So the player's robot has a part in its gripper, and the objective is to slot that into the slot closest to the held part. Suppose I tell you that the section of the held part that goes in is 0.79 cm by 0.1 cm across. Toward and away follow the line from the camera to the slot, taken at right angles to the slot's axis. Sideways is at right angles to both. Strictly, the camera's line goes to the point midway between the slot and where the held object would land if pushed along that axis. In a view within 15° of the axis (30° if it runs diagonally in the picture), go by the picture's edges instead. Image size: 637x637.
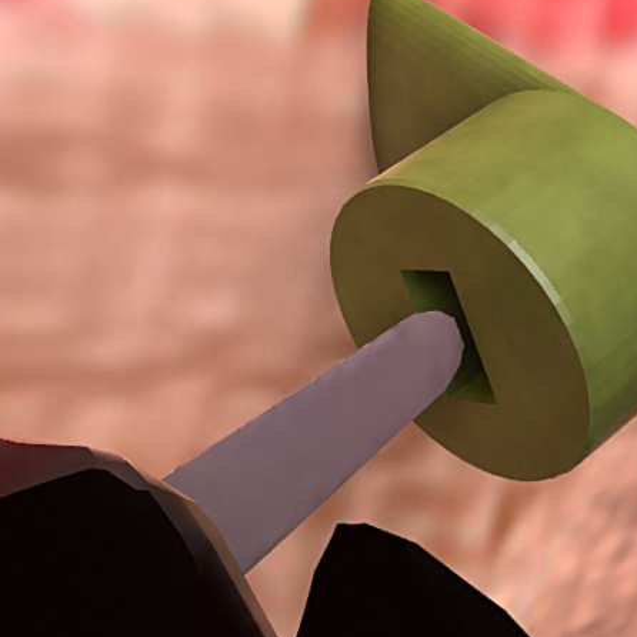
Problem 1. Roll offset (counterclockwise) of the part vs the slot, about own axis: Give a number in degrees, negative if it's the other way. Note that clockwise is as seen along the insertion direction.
+6
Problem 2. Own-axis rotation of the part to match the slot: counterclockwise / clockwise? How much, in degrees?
clockwise, 6 deg
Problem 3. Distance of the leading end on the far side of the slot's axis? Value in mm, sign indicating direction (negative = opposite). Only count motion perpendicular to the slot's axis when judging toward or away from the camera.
-5.3
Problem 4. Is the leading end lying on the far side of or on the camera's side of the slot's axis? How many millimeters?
camera's side, 5.3 mm
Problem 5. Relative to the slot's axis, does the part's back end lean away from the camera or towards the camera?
away
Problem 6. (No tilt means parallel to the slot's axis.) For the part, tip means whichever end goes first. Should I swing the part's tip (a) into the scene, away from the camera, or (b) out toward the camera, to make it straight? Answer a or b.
a
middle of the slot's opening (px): [448, 337]
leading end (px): [459, 328]
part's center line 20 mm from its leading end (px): [260, 474]
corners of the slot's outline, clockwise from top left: [398, 265], [448, 271], [499, 409], [448, 397]
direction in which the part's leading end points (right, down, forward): [0.79, -0.52, 0.32]
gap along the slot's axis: 2.1 mm
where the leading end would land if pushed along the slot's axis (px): [478, 315]
